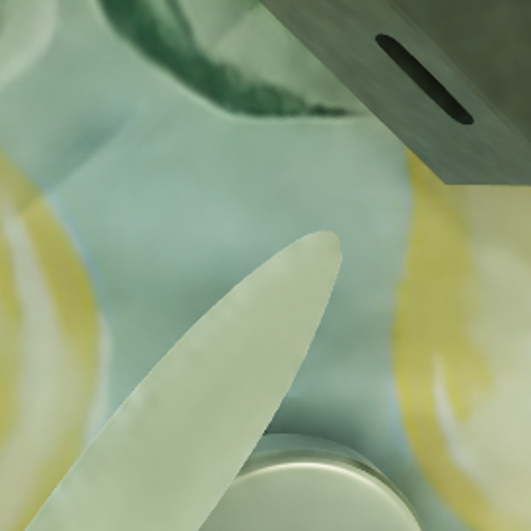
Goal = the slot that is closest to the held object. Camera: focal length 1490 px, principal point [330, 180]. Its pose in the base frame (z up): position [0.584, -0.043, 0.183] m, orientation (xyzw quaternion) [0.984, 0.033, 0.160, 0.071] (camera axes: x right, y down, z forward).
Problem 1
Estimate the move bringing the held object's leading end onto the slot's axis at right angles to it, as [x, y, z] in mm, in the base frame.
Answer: [-1.8, 1.6, 0.7]
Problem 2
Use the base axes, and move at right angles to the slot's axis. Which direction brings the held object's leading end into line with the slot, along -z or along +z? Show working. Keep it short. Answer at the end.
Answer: Move right ≈ -2.0 mm, along [0.77, -0.53, 0.35]
Move farther from the camera ≈ -1.6 mm, along [0.17, -0.37, -0.91]
z: -2.0 × 0.35 + -1.6 × -0.91 = 0.8 mm
=> +z
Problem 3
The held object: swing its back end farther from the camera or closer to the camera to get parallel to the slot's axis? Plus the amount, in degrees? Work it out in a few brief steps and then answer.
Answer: If it were straight, the held object would be seen about 75° from end-on
It's seen about 63° from end-on
Its back end leans 75 - 63 = 12° closer to the camera, so its leading end points farther from the camera
=> 12° farther
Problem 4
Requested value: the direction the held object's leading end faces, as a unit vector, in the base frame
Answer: [0.63, 0.67, -0.39]
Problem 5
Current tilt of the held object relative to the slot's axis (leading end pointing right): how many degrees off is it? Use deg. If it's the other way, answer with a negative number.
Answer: 0
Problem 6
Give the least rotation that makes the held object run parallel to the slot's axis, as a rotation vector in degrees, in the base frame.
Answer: [10, -7, 4]
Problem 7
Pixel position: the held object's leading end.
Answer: [333, 235]
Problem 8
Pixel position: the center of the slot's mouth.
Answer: [424, 80]
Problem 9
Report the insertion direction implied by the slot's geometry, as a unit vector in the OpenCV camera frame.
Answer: [0.58, -0.76, 0.28]
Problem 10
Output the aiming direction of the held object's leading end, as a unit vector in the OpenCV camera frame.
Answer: [0.53, -0.69, 0.48]
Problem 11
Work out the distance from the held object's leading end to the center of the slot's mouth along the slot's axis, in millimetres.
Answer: 17.6
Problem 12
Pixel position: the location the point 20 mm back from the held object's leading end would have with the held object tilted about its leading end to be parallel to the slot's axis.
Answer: [205, 404]
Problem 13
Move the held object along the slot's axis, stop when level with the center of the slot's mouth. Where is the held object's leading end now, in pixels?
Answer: [437, 97]
